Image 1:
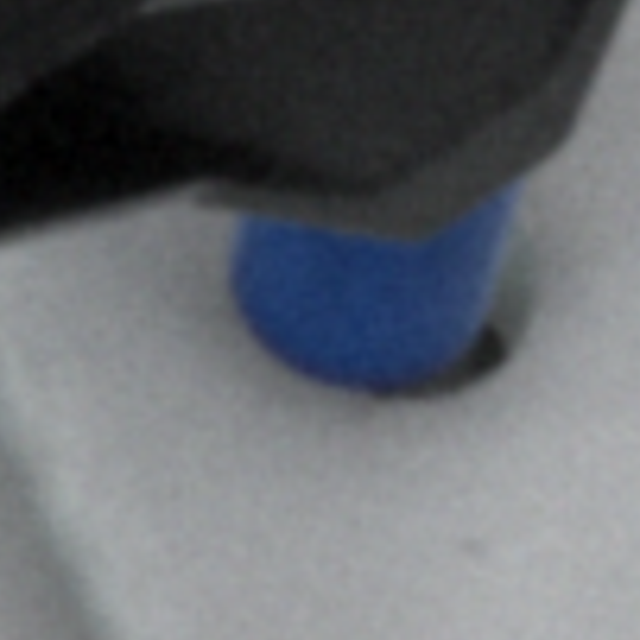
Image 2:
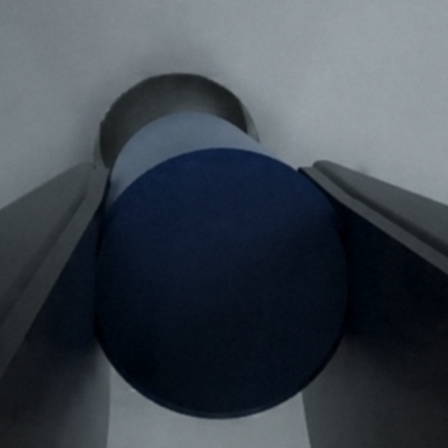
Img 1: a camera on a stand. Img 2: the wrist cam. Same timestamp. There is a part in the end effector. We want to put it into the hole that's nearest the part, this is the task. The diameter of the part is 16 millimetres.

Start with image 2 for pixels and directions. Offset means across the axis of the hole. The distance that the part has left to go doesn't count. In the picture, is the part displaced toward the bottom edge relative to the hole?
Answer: Yes
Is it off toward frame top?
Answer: No
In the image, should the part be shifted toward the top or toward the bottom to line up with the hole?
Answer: Toward the top
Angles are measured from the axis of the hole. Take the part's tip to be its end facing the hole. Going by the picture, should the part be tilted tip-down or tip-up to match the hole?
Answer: tip-up
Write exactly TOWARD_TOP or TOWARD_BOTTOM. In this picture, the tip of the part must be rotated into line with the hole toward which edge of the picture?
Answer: TOWARD_TOP
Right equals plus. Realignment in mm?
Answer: -1.1 mm
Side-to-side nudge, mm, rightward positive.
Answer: -1.1 mm
